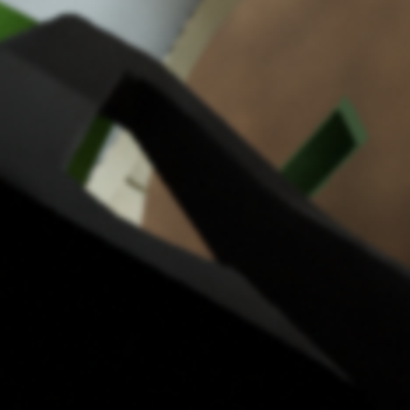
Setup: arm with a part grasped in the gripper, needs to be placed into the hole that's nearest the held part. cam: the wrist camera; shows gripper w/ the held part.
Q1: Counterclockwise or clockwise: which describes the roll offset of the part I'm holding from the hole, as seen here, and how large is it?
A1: Counterclockwise, 31.5°.
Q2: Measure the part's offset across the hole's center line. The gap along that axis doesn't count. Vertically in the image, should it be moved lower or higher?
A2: Higher
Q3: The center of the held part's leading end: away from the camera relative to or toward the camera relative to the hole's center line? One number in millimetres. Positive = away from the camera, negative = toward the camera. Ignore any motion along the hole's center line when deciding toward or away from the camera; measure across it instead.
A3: 0.5
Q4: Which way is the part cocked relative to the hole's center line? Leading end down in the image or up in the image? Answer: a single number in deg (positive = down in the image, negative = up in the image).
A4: 6.6
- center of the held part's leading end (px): (90, 158)
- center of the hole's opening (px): (286, 191)
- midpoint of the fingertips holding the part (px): (60, 128)
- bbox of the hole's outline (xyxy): [224, 107, 357, 266]
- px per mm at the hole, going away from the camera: 4.3
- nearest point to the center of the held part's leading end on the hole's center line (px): (98, 139)
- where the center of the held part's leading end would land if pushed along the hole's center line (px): (279, 207)
